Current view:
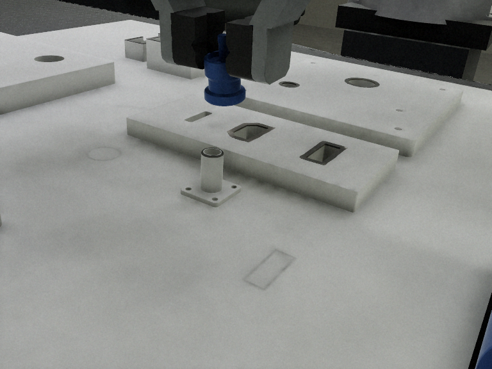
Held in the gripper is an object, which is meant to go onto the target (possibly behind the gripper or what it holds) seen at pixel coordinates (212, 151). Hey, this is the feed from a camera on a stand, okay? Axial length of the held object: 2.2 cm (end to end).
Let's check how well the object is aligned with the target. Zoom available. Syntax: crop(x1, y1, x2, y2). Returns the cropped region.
crop(90, 0, 310, 220)
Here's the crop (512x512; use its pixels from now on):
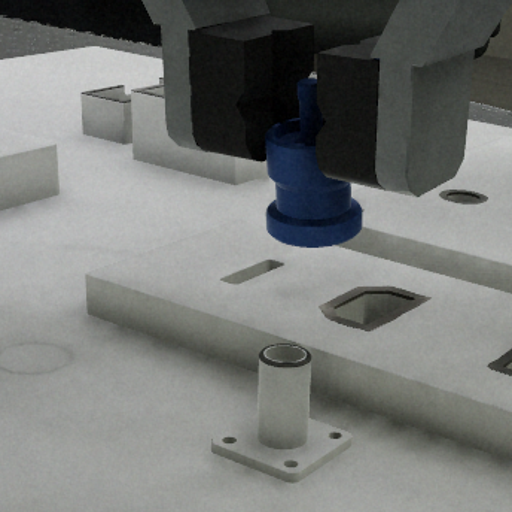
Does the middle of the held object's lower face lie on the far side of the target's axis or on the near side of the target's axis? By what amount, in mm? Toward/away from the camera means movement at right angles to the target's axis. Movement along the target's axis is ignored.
Far side, 1.2 mm
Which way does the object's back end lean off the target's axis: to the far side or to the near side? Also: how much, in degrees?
Near side, 6 degrees
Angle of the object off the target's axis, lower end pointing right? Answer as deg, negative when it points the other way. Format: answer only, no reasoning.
4
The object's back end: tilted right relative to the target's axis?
No
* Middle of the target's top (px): x=285, y=353
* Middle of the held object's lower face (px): x=314, y=228
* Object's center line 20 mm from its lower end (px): x=310, y=97
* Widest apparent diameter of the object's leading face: 96 px
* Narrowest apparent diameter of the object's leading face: 39 px
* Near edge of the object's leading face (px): x=314, y=249
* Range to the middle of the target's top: 18.2 cm
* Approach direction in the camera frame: [-0.06, 0.88, 0.46]
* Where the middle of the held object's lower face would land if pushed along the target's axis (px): x=309, y=351
